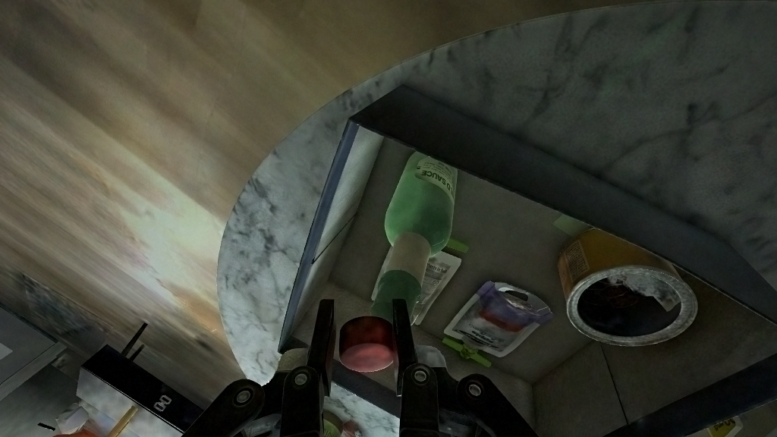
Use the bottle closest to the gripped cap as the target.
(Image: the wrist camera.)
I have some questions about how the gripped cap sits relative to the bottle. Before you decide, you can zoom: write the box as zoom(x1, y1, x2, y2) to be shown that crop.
zoom(290, 260, 420, 390)
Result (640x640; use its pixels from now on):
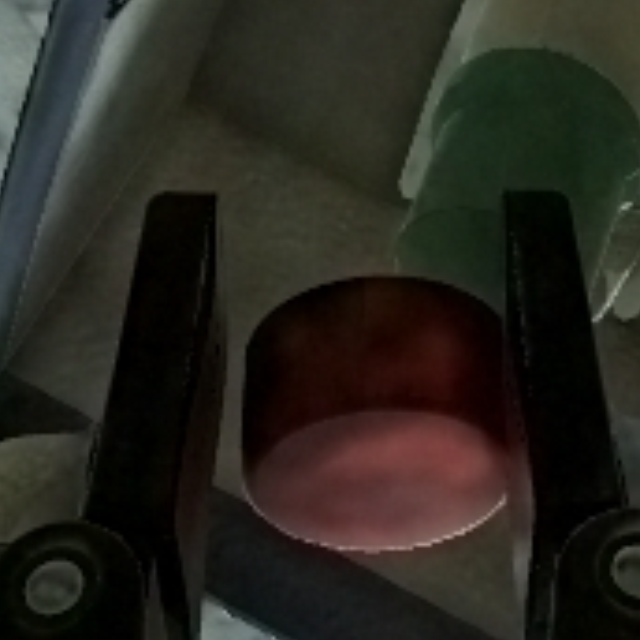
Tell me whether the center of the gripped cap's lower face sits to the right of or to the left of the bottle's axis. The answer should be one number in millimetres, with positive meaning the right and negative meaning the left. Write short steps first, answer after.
Leading end at x=379, y=356, bottle at x=489, y=283
Gap along the axis ≈ 11.6 mm
Pushed straight on, it lands at x=416, y=267
Its miss has a component of 73.3 px to the left
Scale that way ≈ 9.67 px/mm
Offset = 73.3 / 9.67 = 7.6 mm
=> -7.6
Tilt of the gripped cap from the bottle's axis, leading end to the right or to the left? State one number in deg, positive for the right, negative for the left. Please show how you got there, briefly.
Leading end at x=379, y=356
10 mm back along its center line: x=381, y=449
If it were straight, that would be at x=343, y=441
The difference has a component of 38.3 px to the right
At about 10.74 px/mm, that's 38.3 / 10.74 = 3.6 mm
Its back end leans asin(3.6 / 10) = 21° that way, so its leading end points to the left
=> -21
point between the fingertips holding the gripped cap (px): x=360, y=253
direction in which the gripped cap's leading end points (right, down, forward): [-0.07, -0.59, 0.80]
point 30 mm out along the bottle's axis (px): x=394, y=542
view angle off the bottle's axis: 51°
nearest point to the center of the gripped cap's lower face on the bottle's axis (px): x=456, y=374
